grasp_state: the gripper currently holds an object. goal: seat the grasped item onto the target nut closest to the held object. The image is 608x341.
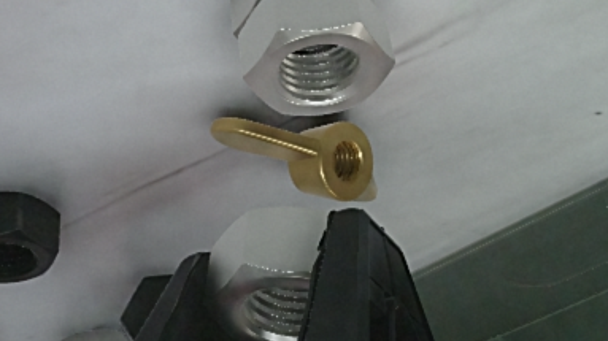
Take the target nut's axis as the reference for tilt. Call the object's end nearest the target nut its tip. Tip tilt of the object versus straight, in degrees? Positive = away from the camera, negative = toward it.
+8°

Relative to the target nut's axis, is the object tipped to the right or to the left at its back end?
left

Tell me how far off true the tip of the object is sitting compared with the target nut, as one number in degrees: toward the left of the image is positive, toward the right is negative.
-10°

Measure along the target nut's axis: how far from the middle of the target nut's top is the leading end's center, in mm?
29.3 mm

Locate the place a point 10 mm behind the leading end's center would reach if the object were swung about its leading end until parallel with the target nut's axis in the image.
(303, 309)

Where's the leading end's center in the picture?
(295, 250)

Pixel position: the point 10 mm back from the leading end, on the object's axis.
(291, 306)

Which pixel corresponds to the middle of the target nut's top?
(321, 76)

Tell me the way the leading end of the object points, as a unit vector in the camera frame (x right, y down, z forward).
[0.06, -0.71, 0.70]

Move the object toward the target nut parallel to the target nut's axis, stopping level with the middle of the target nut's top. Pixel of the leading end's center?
(275, 103)

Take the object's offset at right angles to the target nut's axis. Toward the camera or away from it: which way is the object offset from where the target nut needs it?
Away

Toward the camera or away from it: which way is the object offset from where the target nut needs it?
Away

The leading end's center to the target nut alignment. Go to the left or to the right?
right

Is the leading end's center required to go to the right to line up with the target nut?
yes
